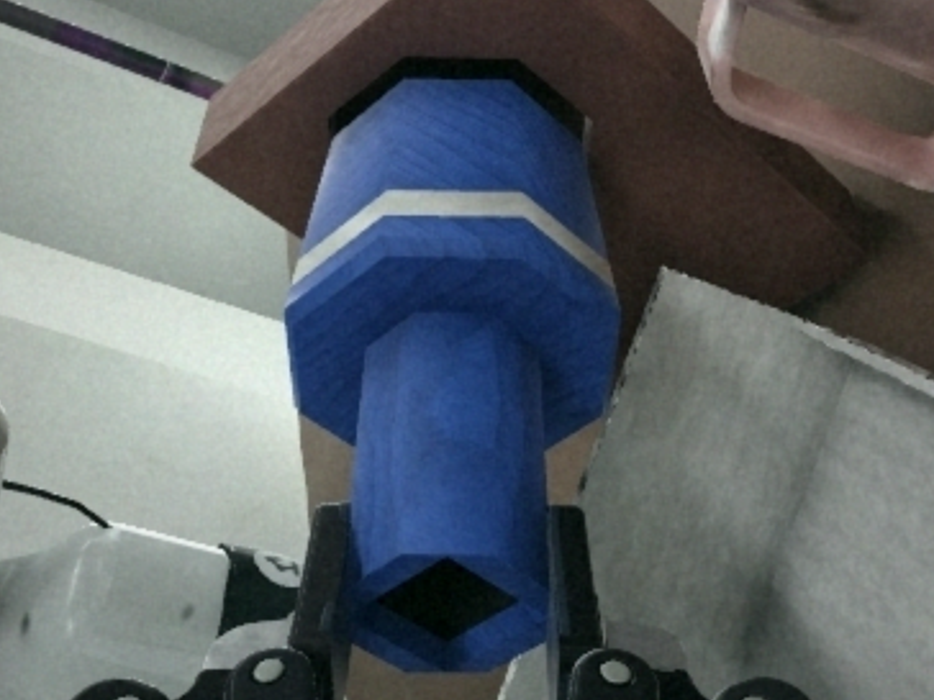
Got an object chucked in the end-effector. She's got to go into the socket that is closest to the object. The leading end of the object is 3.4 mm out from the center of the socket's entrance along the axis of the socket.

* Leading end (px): (456, 178)
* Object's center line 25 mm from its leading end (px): (455, 248)
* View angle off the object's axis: 39 deg
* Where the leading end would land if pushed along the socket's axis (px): (457, 169)
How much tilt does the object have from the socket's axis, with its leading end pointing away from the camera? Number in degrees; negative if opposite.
+5
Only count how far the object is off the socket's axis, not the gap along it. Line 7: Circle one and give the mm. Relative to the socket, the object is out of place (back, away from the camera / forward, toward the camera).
Back, away from the camera, 3 mm
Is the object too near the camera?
No
